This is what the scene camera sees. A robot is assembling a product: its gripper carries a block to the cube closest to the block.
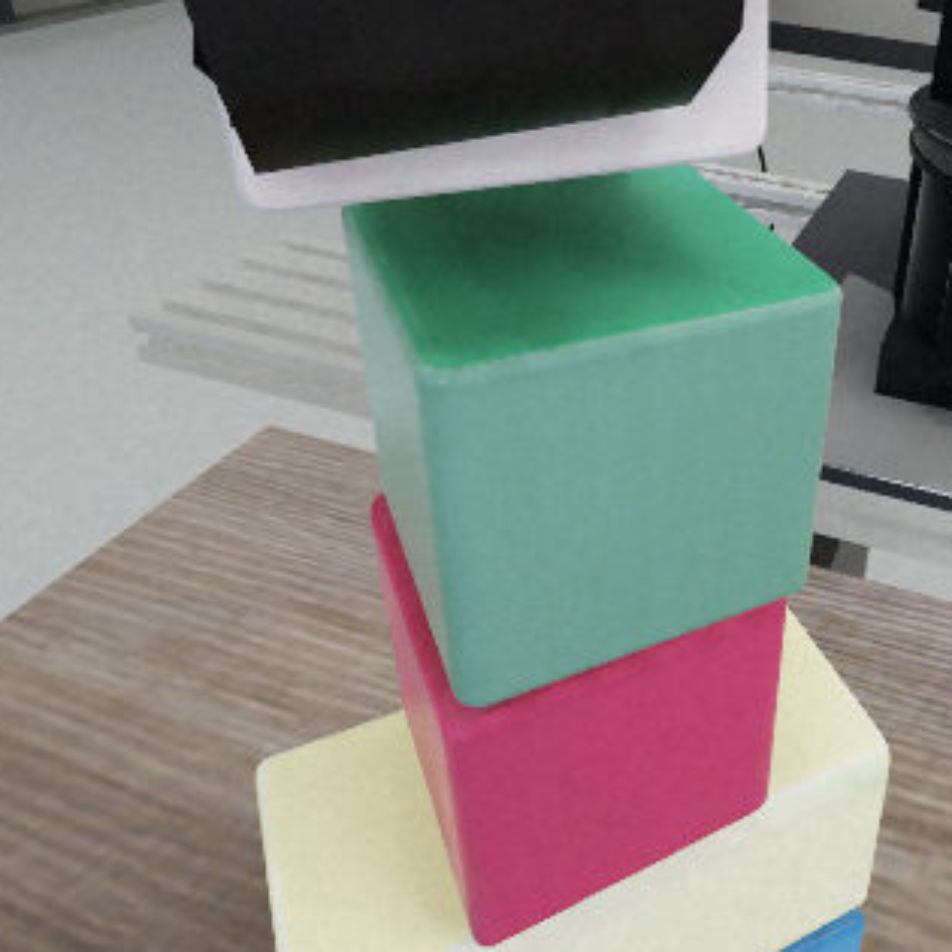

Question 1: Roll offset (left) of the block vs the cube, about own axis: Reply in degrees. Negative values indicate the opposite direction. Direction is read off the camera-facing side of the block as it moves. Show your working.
Across its lower end, its midline runs from (232, 157) to (683, 115)
Matched to the cube, that would run from (232, 159) to (681, 114)
So it's rolled about 1° left
Final answer: 1
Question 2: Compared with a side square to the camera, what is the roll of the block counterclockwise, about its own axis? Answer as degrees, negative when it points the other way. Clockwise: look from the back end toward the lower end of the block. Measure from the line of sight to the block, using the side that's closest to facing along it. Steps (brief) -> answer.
Across its lower end, its midline runs from (232, 157) to (683, 115)
Square to the camera, that would run from (236, 146) to (695, 123)
So it's rolled about 12° counterclockwise
Final answer: 12
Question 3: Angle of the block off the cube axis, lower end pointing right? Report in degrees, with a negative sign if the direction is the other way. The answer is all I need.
2
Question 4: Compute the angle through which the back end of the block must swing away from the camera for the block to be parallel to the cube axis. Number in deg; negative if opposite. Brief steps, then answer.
If it were straight, the block would be seen about 71° from end-on
It's seen about 77° from end-on
Its back end leans 77 - 71 = 6° away from the camera, so its lower end points toward the camera
Final answer: -6
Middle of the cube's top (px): (581, 236)
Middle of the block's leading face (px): (480, 134)
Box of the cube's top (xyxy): [333, 150, 856, 377]
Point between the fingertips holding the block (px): (460, 63)
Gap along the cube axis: 7.8 mm
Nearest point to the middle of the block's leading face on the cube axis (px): (578, 135)
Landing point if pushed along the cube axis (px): (488, 236)
